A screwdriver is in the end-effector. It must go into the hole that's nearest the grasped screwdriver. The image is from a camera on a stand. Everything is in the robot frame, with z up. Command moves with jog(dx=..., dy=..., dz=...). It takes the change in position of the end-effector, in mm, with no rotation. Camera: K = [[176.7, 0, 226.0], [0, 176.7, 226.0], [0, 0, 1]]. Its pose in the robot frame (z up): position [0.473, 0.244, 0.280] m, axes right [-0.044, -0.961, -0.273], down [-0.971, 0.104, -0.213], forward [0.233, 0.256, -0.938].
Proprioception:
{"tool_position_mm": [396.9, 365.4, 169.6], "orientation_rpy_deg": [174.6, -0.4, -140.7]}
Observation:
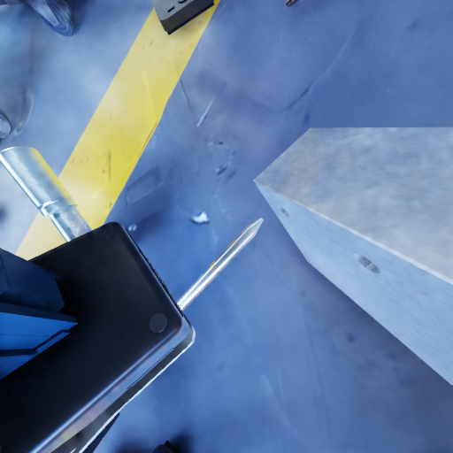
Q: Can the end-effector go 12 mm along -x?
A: jog(dx=-12.0, dy=0.0, dz=0.0)
